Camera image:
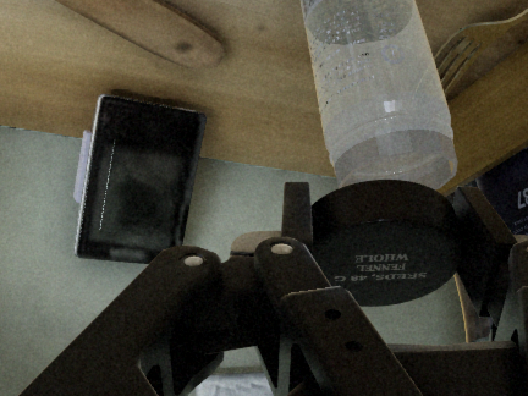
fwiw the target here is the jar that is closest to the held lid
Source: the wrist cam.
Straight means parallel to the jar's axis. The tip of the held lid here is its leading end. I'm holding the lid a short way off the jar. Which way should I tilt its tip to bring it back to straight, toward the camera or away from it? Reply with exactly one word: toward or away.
toward

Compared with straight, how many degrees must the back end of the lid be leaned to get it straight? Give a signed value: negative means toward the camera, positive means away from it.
+17°

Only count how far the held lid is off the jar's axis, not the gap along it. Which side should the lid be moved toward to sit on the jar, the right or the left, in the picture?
right

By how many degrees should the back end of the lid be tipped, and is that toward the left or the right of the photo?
4°, toward the right.

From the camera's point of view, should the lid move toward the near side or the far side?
Toward the far side.

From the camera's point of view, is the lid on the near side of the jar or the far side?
The near side.
